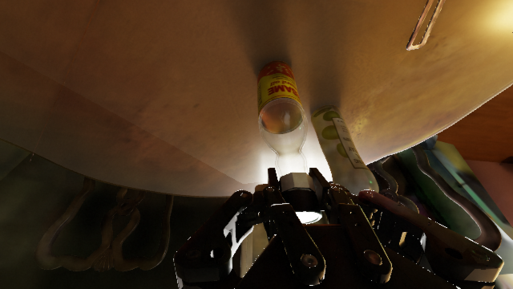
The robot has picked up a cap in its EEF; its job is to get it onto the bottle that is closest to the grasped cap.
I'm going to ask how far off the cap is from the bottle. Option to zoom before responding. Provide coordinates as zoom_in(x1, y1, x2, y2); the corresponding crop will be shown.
zoom_in(240, 150, 340, 250)
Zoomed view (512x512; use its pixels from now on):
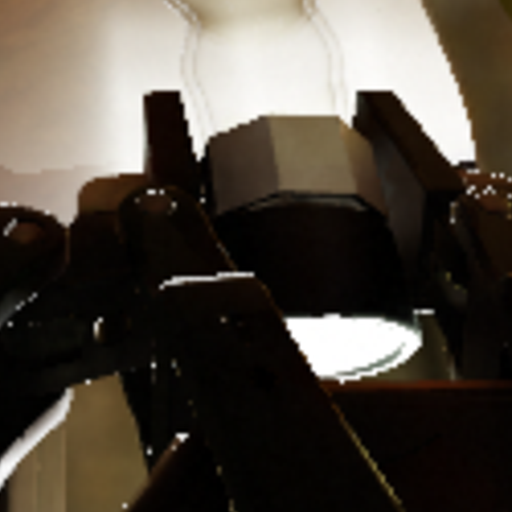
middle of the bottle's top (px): [294, 232]
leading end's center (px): [285, 247]
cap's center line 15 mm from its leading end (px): [301, 341]
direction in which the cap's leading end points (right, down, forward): [-0.02, -0.76, 0.65]
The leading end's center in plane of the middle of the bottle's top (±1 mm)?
yes
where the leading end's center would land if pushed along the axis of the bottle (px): [284, 243]
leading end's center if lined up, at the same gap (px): [295, 236]
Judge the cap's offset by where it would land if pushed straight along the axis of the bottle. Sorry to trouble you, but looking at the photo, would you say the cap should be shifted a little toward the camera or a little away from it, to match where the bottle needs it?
toward
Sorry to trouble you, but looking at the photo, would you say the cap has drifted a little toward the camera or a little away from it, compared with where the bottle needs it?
away
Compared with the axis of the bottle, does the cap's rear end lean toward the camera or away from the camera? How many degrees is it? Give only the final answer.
away, 1.0°
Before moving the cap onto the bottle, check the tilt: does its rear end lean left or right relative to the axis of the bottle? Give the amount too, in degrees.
left, 0.2°
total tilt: 1.0°
